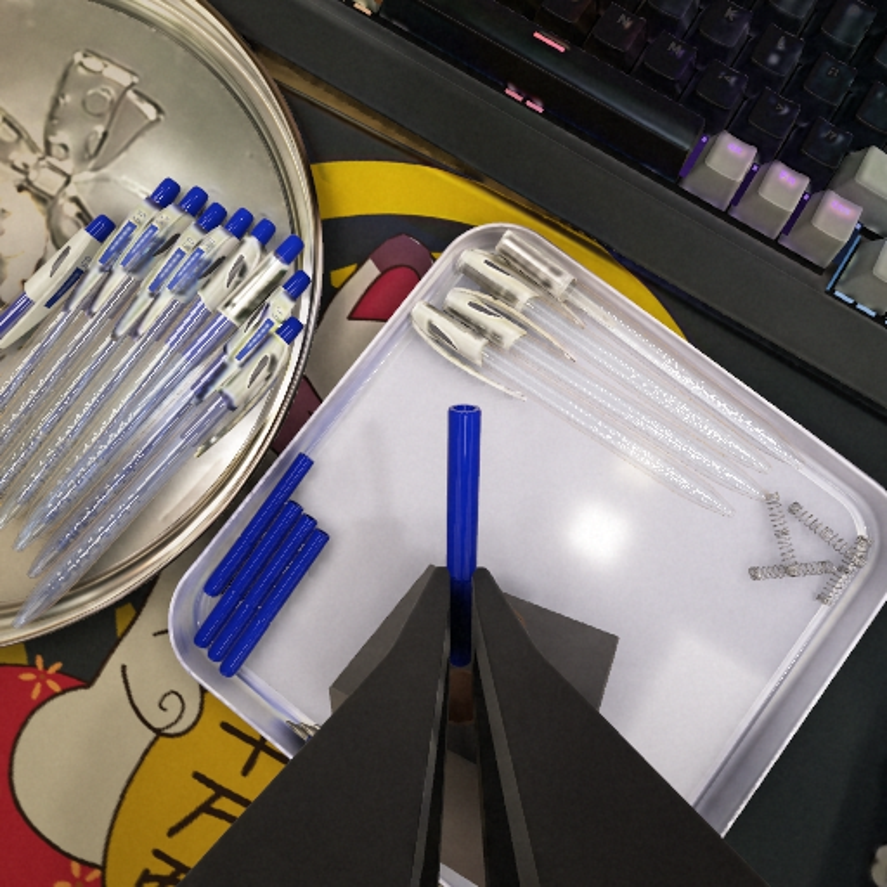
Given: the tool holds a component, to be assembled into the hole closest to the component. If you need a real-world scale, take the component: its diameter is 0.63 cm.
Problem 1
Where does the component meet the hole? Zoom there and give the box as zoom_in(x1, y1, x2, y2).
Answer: zoom_in(350, 480, 630, 760)
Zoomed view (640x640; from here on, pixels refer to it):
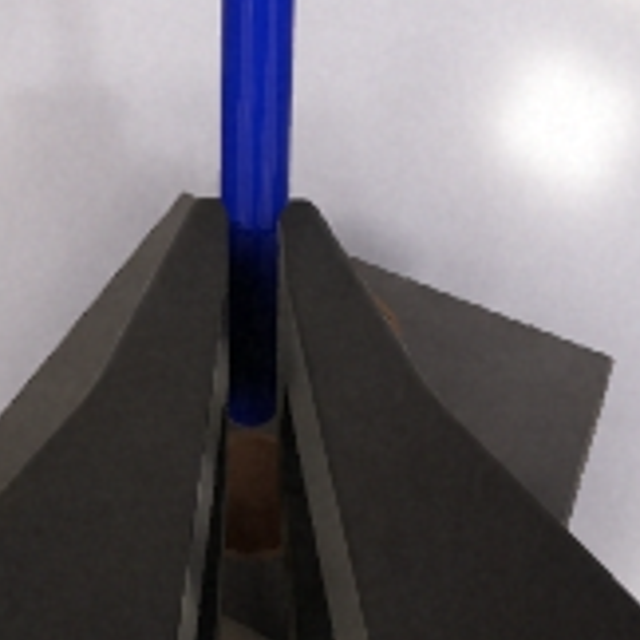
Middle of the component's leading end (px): [250, 411]
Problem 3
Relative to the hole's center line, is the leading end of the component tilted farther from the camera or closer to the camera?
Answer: Closer
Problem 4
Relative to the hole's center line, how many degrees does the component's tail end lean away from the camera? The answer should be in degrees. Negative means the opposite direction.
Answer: 10
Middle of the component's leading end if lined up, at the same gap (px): [251, 434]
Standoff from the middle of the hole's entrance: 0.8 cm
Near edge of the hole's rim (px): [243, 552]
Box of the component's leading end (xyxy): [219, 389, 282, 434]
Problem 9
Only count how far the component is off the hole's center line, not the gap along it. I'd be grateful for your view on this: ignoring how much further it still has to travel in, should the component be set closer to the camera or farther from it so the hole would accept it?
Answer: closer
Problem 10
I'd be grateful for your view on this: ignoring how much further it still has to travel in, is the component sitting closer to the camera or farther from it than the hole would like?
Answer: farther
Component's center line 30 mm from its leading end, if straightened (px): [267, 164]
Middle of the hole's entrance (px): [247, 492]
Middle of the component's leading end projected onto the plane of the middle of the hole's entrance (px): [246, 468]
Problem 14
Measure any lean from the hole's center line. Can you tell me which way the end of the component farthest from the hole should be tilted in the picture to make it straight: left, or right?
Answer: Right
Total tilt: 10°
